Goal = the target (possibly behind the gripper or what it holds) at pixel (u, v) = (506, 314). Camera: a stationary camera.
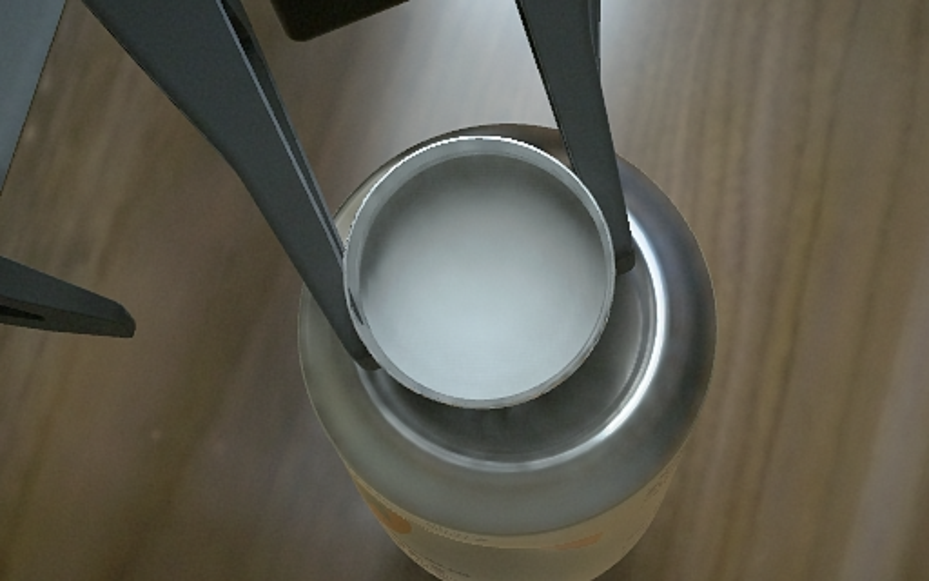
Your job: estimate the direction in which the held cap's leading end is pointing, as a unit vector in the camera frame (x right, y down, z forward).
[0.06, 0.07, 1.00]
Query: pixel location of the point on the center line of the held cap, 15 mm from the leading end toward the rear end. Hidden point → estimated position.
[479, 272]
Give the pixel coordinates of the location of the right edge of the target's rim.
[651, 313]
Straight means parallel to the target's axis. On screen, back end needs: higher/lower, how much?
Higher, 8°
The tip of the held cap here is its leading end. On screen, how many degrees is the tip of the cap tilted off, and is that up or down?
8°, up
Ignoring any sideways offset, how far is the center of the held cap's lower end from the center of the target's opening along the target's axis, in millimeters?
Hard to tell from nearly end-on: probably 0 to 35 mm. A look from the side would settle it.
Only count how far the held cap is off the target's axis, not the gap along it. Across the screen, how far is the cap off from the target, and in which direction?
3.1 mm to the left
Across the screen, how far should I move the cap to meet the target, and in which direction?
3.1 mm to the right
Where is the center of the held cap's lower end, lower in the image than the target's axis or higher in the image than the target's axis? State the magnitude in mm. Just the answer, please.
higher, 2.6 mm
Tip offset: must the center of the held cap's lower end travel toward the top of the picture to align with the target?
no
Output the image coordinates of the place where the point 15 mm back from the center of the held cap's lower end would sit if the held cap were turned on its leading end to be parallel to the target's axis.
[482, 257]
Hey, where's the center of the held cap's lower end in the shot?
[484, 279]
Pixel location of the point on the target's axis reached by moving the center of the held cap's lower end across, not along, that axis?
[505, 296]
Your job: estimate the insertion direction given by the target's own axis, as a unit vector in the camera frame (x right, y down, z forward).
[0.03, 0.21, 0.98]
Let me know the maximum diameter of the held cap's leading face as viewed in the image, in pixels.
250 px
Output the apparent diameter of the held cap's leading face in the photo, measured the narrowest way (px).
248 px
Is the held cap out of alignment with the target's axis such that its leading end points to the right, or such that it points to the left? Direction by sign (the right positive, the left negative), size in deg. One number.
1
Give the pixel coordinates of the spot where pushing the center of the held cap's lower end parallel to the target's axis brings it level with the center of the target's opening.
[486, 298]
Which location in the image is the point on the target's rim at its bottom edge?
[506, 459]
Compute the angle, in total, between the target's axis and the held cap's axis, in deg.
8°
